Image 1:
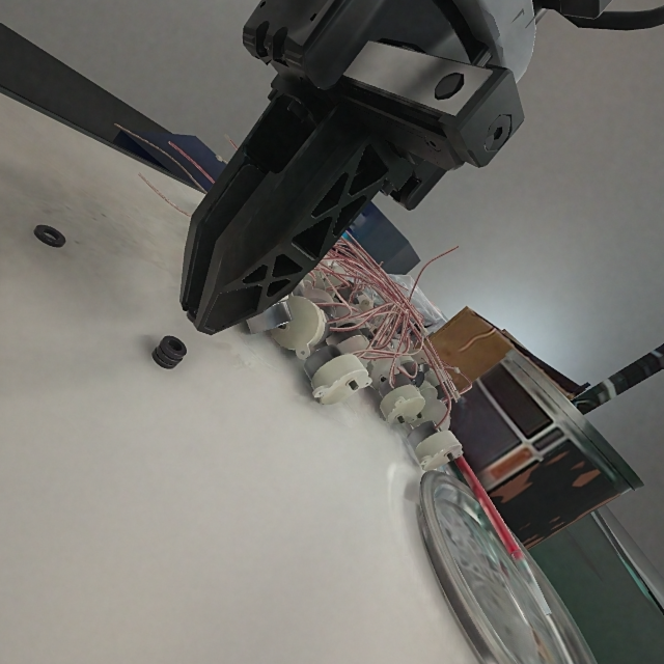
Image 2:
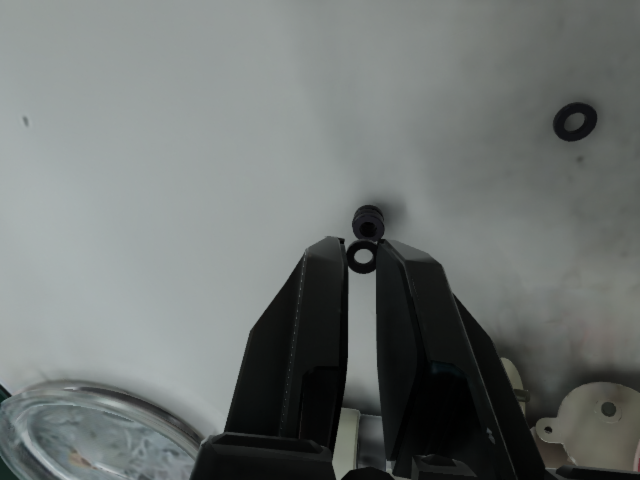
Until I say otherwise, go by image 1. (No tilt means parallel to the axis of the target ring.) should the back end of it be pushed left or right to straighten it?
right
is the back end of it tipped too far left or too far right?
left
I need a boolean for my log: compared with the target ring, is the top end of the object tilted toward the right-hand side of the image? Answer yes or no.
no
